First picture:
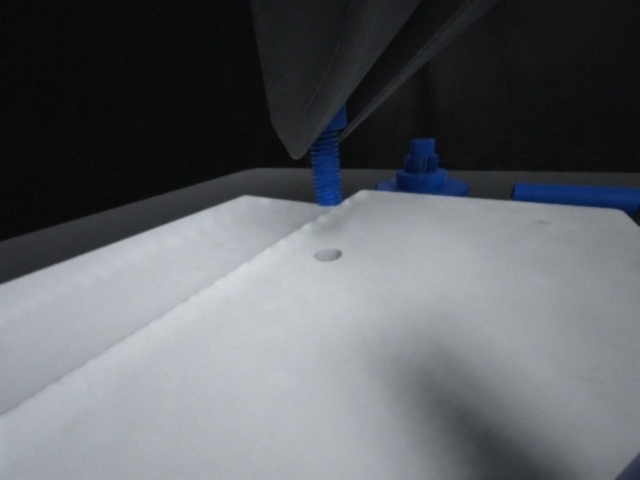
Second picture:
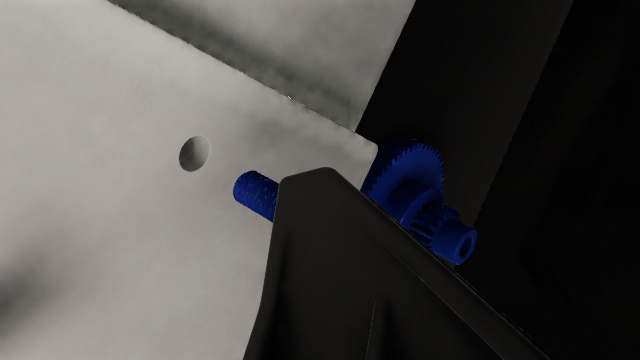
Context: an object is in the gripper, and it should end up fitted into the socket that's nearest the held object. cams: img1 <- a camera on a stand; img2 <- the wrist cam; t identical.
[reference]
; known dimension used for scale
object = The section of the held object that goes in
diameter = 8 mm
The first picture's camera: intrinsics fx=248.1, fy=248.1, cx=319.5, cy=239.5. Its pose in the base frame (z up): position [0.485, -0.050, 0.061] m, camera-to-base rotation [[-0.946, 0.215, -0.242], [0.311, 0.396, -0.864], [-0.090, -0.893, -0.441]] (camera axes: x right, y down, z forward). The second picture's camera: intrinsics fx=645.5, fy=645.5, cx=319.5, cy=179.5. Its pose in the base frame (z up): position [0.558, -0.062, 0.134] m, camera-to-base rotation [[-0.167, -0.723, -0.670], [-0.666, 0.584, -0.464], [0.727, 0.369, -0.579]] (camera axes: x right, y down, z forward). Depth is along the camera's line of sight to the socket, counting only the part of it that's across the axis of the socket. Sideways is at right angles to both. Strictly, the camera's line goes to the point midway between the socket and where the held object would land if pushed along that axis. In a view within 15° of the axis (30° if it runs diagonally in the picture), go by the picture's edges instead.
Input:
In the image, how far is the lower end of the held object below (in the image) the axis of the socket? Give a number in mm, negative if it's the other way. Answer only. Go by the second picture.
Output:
1

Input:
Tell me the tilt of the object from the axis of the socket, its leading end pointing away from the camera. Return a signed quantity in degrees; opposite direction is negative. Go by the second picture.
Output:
0

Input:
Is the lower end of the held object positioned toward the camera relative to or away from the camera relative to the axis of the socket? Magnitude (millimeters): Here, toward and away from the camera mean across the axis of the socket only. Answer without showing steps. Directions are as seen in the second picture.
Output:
2 mm away

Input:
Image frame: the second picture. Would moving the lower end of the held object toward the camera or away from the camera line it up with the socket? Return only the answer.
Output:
toward

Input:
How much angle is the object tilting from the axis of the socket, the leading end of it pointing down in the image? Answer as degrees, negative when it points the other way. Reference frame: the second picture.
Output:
0
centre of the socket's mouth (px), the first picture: [327, 254]
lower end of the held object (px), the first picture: [328, 202]
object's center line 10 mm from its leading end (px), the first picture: [326, 168]
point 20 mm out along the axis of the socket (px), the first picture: [322, 195]
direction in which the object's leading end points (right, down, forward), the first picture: [0.09, 0.89, 0.45]
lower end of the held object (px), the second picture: [246, 186]
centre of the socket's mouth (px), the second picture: [195, 153]
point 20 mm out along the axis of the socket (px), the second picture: [250, 184]
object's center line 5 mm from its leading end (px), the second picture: [260, 194]
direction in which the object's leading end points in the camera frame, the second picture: [-0.72, -0.37, 0.58]
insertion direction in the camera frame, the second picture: [-0.73, -0.37, 0.58]
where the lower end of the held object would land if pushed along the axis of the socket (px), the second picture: [198, 159]
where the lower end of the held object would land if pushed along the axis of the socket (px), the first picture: [332, 252]
